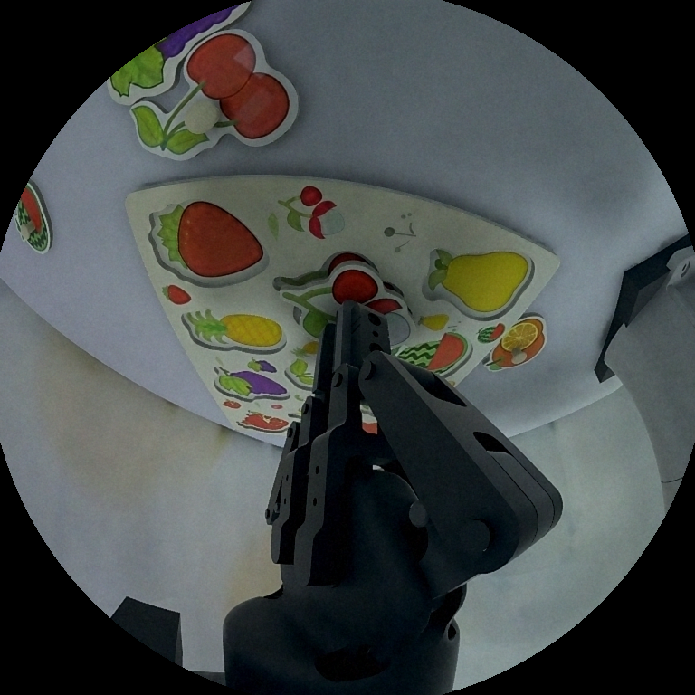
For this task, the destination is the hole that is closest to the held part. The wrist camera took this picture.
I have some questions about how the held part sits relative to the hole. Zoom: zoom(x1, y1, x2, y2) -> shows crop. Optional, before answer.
zoom(180, 180, 450, 450)
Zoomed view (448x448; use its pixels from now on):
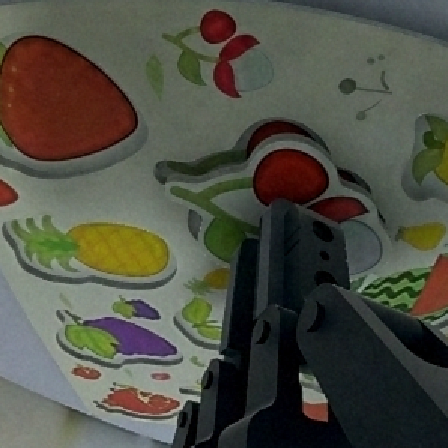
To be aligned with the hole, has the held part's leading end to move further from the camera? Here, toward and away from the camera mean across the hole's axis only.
No
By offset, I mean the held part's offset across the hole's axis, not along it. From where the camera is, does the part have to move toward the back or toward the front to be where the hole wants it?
front
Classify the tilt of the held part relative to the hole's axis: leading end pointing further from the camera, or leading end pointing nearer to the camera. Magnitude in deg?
Nearer, 1°
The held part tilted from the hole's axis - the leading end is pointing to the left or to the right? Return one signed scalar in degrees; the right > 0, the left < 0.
0
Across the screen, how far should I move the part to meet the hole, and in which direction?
2.4 mm to the left
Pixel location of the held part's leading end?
(285, 223)
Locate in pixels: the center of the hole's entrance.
(277, 213)
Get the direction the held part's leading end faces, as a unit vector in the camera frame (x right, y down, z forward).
[-0.01, -0.80, 0.60]
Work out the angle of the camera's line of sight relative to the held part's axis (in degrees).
46°
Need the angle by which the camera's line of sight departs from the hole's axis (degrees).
43°
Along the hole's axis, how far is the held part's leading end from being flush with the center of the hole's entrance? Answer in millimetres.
1.2 mm
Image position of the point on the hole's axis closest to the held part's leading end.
(277, 215)
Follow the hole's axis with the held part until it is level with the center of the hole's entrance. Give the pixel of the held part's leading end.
(285, 220)
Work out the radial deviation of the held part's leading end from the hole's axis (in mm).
4.2 mm
